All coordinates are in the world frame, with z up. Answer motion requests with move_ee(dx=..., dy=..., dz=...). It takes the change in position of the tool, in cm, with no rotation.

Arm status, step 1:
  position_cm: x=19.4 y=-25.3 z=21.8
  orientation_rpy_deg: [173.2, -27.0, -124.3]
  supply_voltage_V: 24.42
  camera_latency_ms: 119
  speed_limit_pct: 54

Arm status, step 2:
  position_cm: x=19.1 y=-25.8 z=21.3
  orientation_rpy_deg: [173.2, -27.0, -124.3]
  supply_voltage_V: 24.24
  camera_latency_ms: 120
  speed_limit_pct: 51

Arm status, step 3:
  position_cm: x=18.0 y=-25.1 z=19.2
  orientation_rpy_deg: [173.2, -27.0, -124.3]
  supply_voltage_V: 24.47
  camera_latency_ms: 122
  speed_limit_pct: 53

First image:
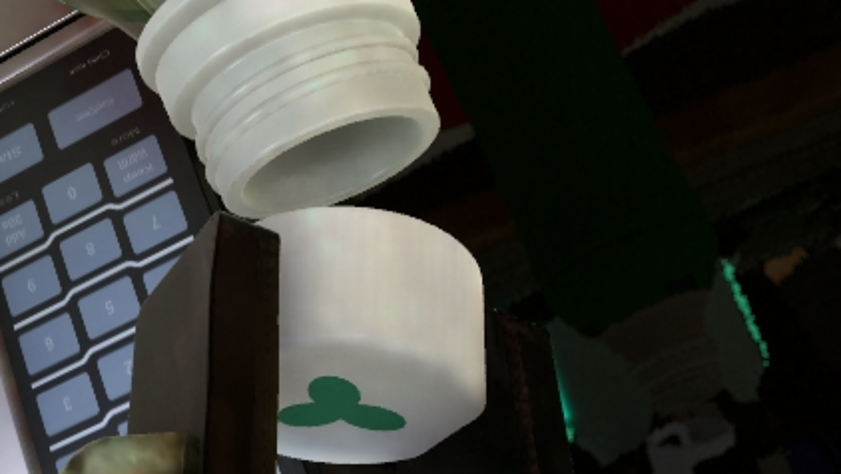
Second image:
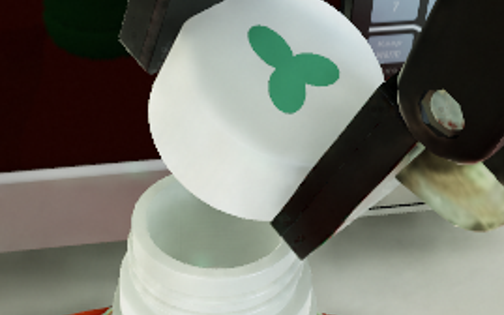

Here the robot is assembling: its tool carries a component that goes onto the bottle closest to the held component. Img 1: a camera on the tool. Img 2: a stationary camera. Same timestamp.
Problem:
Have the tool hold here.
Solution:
move_ee(dx=0.0, dy=0.0, dz=0.0)
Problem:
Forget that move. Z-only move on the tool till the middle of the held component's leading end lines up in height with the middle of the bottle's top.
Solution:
move_ee(dx=0.0, dy=0.0, dz=-1.0)
